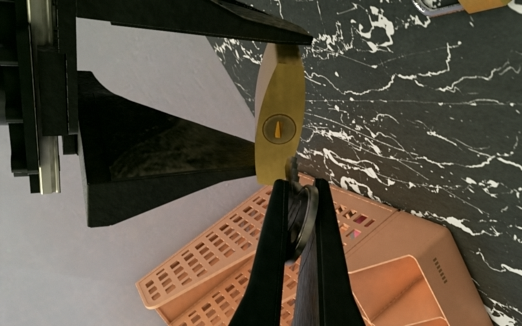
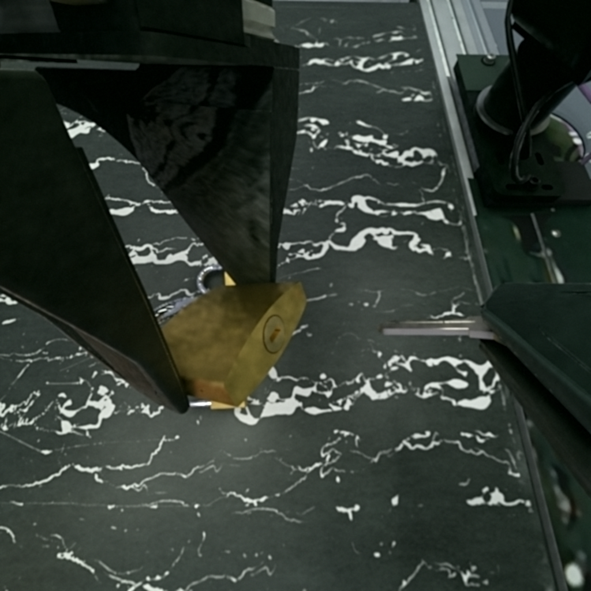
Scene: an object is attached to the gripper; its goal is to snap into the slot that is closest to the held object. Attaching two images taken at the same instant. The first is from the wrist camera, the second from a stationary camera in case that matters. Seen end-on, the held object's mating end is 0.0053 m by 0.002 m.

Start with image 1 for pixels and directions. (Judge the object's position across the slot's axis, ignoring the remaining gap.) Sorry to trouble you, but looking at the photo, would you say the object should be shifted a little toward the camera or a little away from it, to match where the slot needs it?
away

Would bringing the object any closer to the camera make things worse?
Yes

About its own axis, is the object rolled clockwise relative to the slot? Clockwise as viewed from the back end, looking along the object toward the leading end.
Yes

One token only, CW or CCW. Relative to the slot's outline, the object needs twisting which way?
CCW
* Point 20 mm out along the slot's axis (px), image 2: (336, 337)
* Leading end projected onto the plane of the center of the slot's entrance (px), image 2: (283, 324)
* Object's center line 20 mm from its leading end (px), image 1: (293, 196)

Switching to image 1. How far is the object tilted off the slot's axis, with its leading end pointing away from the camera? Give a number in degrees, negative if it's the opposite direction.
3

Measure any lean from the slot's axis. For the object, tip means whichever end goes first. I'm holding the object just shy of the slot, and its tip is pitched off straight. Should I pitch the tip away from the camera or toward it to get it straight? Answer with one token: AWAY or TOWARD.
TOWARD
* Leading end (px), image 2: (378, 328)
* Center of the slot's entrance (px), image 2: (275, 334)
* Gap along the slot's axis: 30.1 mm

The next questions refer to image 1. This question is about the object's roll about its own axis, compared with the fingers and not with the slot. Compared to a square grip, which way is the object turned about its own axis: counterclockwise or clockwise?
Clockwise
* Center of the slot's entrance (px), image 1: (279, 129)

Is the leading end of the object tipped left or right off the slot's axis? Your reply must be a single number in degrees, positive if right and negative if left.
0
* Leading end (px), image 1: (289, 159)
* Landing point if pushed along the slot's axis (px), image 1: (283, 116)
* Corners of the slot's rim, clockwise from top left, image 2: (278, 324), (280, 330), (271, 344), (269, 338)
